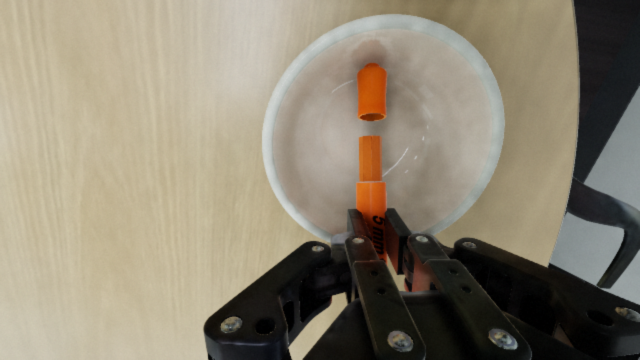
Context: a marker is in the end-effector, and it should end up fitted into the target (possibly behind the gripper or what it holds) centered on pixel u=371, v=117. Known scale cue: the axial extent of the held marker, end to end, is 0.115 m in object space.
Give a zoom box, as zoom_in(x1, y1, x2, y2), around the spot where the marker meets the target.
zoom_in(320, 70, 460, 210)
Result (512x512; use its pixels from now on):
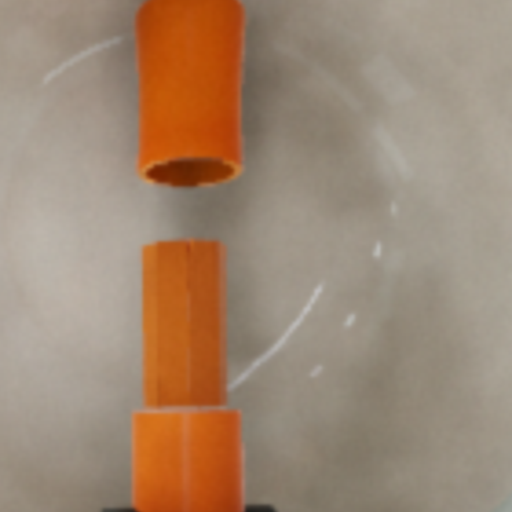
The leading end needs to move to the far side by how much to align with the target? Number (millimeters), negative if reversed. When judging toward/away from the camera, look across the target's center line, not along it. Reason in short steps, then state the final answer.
Leading end at (183, 245), target at (189, 172)
Gap along the axis ≈ 13.5 mm
Pushed straight in, it lands at (183, 164)
Its miss has a component of 8.8 px to the near side
Scale that way ≈ 1.81 px/mm
Offset = 8.8 / 1.81 = 4.9 mm
=> 4.9
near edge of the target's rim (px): (189, 159)
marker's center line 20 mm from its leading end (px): (185, 368)
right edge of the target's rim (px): (235, 171)
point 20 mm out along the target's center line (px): (189, 290)
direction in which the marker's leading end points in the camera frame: [-0.02, -1.00, -0.01]
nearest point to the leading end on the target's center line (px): (189, 251)
